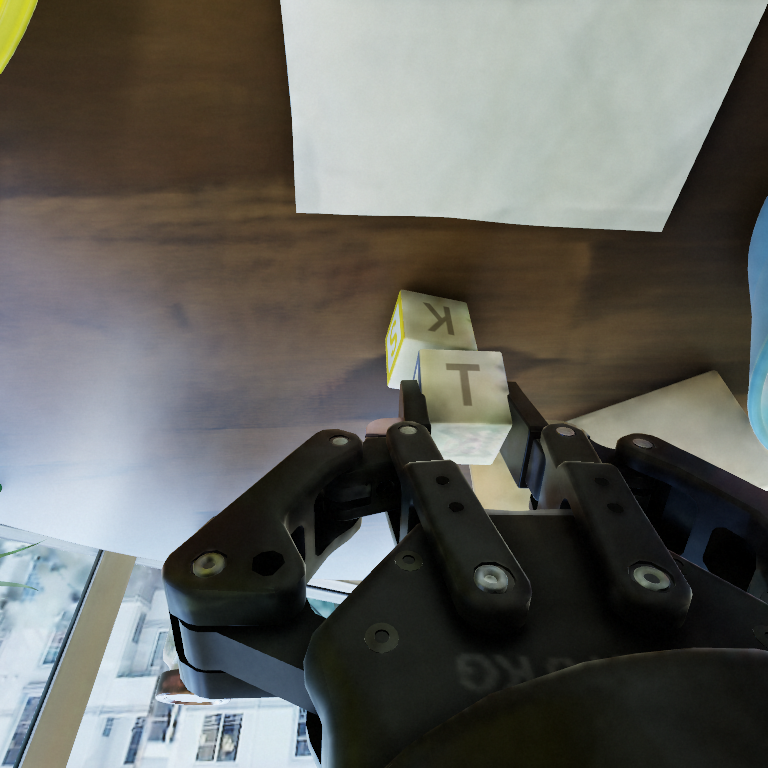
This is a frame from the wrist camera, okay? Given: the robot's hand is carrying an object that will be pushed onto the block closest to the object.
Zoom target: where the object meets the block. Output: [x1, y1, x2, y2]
[340, 230, 600, 490]
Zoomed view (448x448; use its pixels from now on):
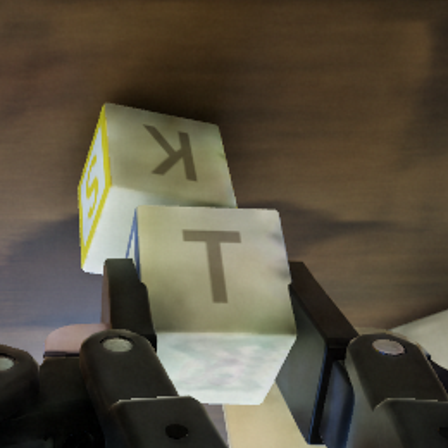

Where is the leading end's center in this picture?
(193,248)

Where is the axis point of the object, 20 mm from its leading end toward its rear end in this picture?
(202,326)

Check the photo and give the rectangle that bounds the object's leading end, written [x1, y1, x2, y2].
[118, 201, 279, 289]

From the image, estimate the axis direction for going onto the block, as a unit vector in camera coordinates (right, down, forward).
[-0.01, -0.75, 0.67]

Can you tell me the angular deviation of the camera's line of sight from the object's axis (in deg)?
54

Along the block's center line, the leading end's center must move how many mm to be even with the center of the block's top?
5 mm

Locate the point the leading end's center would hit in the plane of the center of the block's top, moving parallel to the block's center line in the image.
(191,231)

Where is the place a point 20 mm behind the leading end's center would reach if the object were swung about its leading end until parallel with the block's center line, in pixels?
(204,320)

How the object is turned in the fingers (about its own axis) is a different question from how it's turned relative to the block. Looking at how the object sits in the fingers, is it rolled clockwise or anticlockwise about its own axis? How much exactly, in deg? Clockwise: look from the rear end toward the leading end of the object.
1 degree clockwise

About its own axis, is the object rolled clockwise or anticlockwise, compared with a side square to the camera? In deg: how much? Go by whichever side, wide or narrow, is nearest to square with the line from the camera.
15 degrees clockwise

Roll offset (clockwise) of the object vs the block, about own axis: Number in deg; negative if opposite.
-9

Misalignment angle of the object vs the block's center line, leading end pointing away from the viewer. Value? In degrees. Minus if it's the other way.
-6

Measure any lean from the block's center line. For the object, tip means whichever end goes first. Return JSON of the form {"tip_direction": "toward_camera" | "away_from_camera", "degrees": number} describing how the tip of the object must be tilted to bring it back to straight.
{"tip_direction": "away_from_camera", "degrees": 6}

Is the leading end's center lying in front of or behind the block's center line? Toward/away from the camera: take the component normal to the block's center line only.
in front

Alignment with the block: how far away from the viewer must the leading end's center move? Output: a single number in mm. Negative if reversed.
+2
